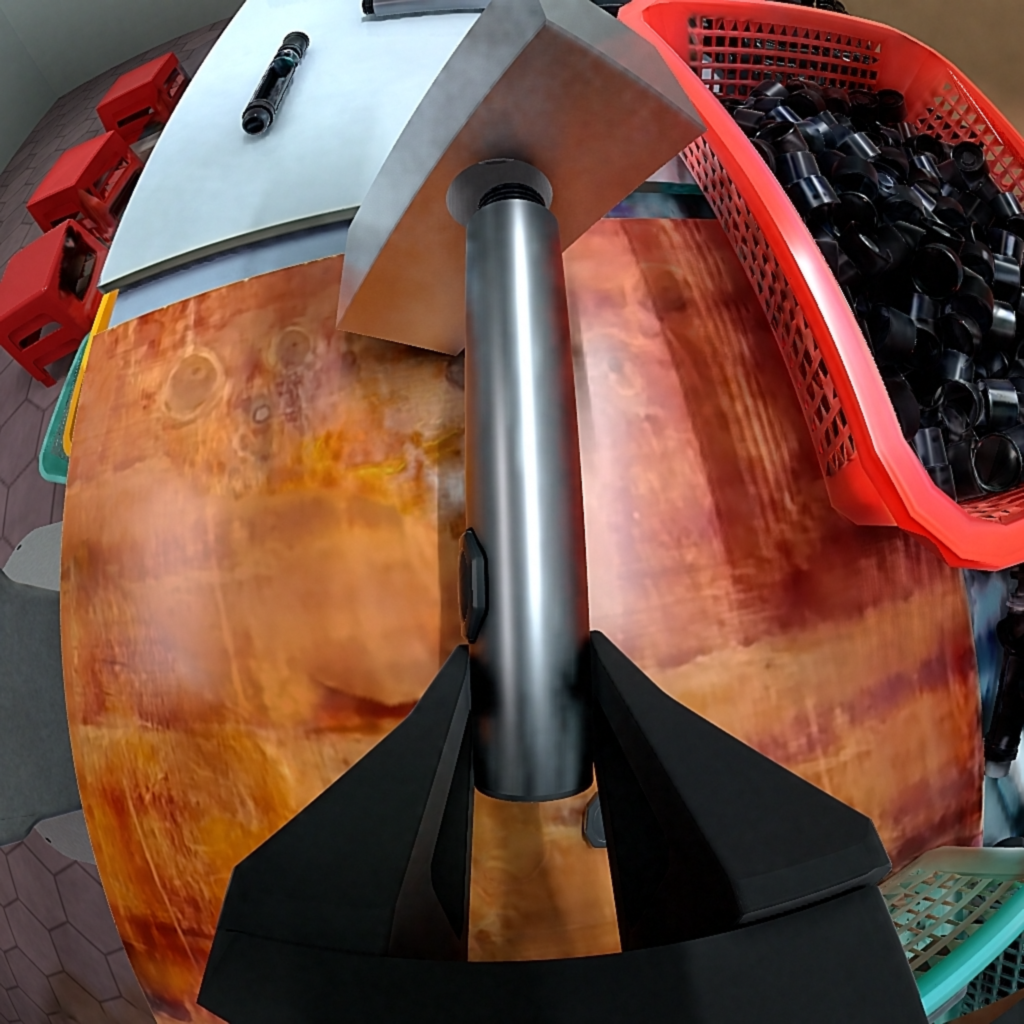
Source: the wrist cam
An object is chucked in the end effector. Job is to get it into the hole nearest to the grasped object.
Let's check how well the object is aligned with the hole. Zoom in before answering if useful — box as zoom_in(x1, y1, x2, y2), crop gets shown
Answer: zoom_in(350, 90, 770, 510)
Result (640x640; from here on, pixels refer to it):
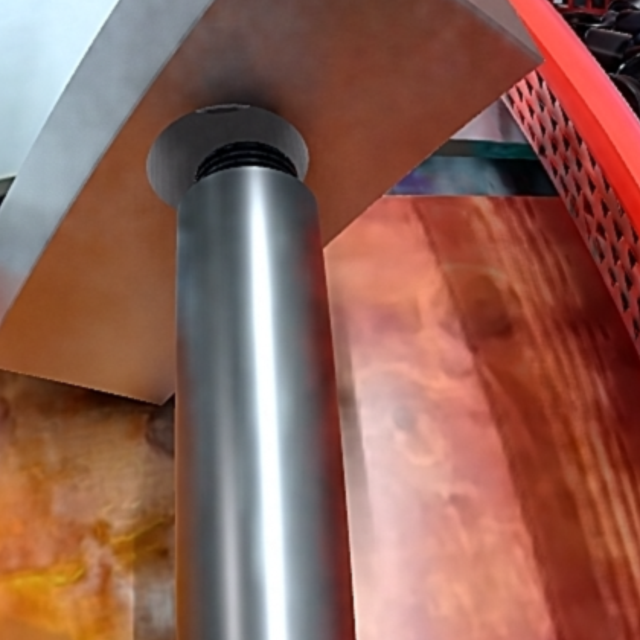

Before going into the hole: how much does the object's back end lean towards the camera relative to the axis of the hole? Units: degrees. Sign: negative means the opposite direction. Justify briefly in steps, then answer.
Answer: If it were straight, the object would be seen about 41° from end-on
It's seen about 44° from end-on
Its back end leans 44 - 41 = 3° farther from the camera, so its leading end points closer to the camera
Final answer: -3

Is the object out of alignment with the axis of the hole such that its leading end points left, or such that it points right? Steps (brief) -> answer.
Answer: Leading end at (246, 172)
50 mm back along its center line: (255, 390)
If it were straight, that would be at (269, 381)
The difference has a component of 14.8 px left
At about 6.33 px/mm, that's 14.8 / 6.33 = 2.3 mm
Its back end leans asin(2.3 / 50) = 3° that way, so its leading end points right
Final answer: Right

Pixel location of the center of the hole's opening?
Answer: (227, 166)

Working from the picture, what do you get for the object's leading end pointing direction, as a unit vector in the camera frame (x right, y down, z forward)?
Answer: [-0.03, -0.98, 0.20]

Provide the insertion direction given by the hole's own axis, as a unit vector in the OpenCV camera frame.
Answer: [-0.07, -0.97, 0.25]

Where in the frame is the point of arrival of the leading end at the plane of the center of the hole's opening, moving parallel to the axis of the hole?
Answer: (245, 165)

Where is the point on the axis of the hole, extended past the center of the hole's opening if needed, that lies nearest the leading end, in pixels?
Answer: (228, 173)
